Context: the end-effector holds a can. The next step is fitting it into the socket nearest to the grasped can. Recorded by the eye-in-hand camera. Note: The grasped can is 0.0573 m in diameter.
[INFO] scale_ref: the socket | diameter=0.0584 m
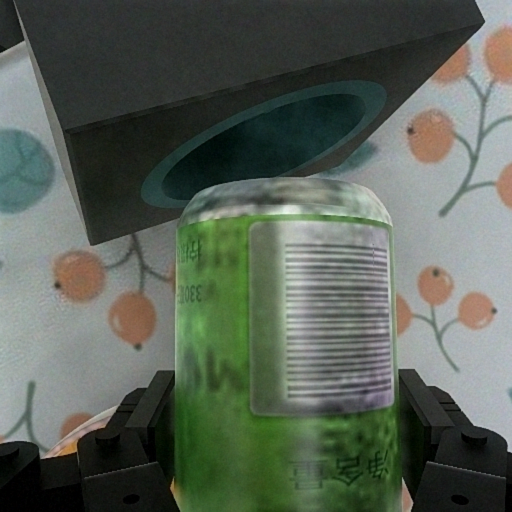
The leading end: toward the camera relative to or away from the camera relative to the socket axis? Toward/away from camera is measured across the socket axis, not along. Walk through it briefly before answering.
Leading end at (283, 199), socket at (264, 153)
Gap along the axis ≈ 13.0 mm
Pushed straight in, it lands at (265, 156)
Its miss has a component of 2.6 px away from the camera
Scale that way ≈ 1.03 px/mm
Offset = 2.6 / 1.03 = 2.5 mm
=> Away

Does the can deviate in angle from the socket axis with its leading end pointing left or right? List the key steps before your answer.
Leading end at (283, 199)
50 mm back along its center line: (285, 387)
If it were straight, that would be at (355, 373)
The difference has a component of 69.6 px left
At about 3.83 px/mm, that's 69.6 / 3.83 = 18.2 mm
Its rear end leans asin(18.2 / 50) = 21° that way, so its leading end points right
=> Right
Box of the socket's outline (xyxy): [161, 93, 366, 200]
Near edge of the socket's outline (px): (250, 118)
